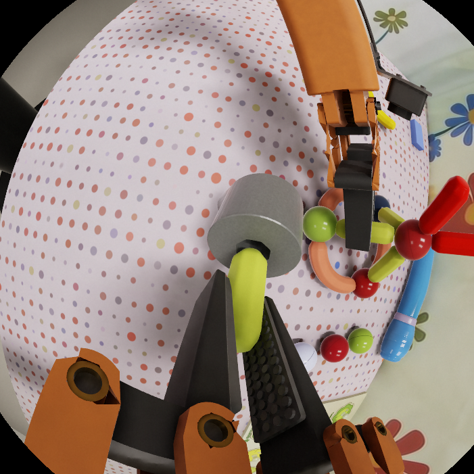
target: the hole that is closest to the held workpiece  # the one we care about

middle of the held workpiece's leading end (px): (250, 256)
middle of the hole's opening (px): (252, 251)
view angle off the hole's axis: 51.8°
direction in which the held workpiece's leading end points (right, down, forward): [0.12, -0.59, 0.80]
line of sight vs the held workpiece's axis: 40.0°
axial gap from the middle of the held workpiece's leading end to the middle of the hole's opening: 2.2 mm
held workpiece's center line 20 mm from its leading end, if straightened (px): (242, 287)
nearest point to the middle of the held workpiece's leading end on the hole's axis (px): (252, 254)
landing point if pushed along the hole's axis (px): (251, 253)
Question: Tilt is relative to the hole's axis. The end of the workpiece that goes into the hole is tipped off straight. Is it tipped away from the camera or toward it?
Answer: away
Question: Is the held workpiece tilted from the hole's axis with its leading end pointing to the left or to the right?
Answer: left
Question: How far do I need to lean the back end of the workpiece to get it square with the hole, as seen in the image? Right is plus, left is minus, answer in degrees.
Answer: -2.5°
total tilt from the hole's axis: 13.5°
